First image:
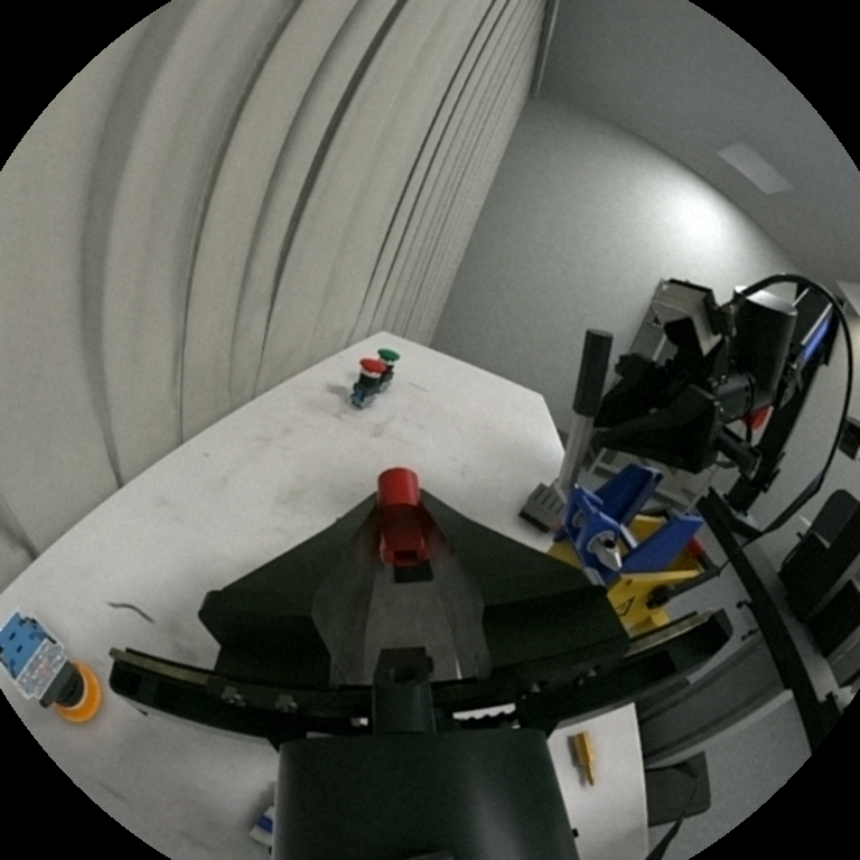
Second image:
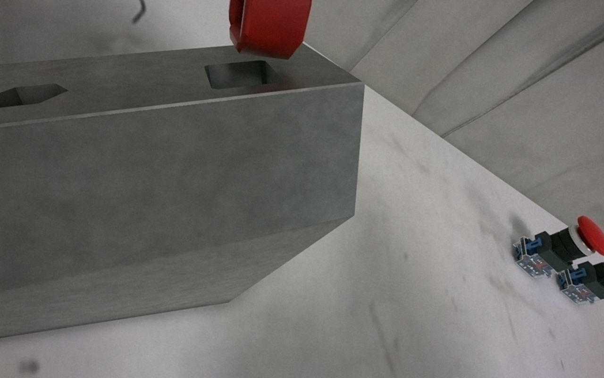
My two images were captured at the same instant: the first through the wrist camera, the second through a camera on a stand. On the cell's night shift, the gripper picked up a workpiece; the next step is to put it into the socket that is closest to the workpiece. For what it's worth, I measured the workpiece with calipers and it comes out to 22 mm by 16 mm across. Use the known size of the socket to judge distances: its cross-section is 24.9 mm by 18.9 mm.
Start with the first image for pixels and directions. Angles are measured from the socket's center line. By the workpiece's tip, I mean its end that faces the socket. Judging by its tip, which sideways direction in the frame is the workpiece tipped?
Left
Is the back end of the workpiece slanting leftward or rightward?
It slants rightward.
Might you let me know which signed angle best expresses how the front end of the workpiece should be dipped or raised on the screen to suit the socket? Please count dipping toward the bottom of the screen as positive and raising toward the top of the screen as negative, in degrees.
-13°
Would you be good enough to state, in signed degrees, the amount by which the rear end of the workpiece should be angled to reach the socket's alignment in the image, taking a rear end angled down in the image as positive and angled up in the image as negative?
+13°
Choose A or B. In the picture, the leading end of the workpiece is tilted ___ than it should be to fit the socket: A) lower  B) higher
A
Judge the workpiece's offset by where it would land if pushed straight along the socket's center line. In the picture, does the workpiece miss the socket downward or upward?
It misses upward in the picture.
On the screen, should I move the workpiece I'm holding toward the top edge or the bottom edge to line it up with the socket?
bottom
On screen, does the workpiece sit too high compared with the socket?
Yes
